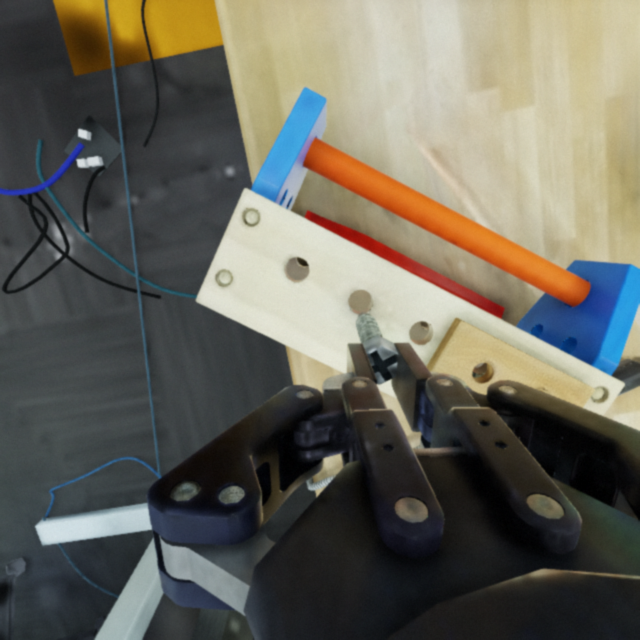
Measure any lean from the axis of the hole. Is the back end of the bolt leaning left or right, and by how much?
Right, 3°

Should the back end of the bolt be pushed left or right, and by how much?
Left, 3°

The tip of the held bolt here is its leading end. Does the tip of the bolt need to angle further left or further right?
Further right

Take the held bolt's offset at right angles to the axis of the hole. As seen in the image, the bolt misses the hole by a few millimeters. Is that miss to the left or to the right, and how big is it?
To the right, 1 mm

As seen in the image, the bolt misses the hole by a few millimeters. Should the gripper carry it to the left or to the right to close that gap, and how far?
To the left, 1 mm

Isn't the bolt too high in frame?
No

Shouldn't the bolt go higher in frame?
Yes

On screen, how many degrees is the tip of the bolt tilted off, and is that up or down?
12°, up

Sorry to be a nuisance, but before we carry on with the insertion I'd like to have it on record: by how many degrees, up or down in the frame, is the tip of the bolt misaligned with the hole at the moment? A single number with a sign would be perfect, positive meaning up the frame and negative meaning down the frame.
+12°

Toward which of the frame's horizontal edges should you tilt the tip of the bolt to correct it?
Toward the bottom edge
